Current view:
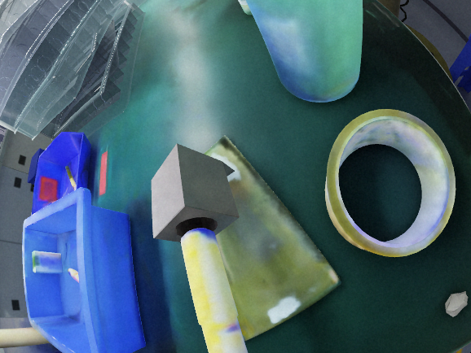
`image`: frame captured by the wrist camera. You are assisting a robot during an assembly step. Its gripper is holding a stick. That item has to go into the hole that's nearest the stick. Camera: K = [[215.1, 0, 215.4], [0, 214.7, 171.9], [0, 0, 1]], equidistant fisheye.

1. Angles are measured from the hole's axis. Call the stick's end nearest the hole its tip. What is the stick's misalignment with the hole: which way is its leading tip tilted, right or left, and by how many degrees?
Left, 3 degrees
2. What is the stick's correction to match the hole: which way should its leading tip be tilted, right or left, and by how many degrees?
Right, 3 degrees
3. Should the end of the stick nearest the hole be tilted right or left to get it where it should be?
right
